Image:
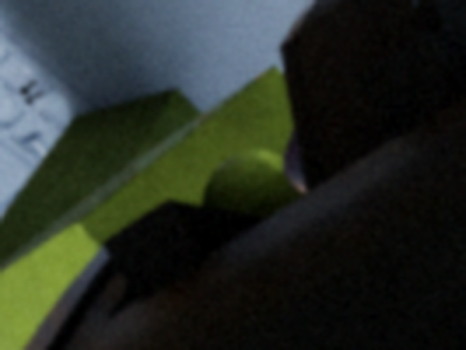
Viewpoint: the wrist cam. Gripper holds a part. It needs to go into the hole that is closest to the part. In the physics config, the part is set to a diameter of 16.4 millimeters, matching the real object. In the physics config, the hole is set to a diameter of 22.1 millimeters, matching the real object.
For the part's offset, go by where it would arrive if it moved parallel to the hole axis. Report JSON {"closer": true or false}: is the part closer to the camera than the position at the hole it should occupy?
{"closer": true}
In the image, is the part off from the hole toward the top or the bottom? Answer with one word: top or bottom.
top
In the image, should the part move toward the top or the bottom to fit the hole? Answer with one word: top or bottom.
bottom
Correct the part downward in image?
Yes
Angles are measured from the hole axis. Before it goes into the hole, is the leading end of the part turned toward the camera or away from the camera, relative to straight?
toward
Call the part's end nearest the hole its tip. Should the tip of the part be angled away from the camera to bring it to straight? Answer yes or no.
yes
